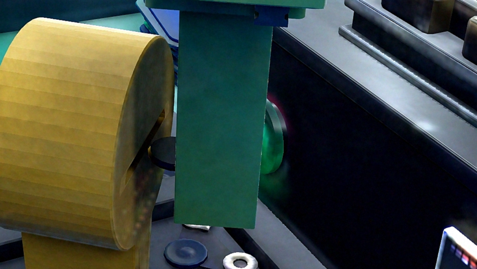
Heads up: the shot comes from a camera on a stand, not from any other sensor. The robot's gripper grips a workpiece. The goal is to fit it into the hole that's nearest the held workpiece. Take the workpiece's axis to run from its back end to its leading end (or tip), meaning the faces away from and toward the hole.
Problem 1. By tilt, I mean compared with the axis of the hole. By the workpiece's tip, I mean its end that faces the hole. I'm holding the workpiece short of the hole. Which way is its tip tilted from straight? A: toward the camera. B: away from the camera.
A

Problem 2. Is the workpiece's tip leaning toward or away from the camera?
It's leaning toward the camera.

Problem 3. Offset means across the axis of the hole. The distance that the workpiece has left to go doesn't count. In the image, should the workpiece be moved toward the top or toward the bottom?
Top
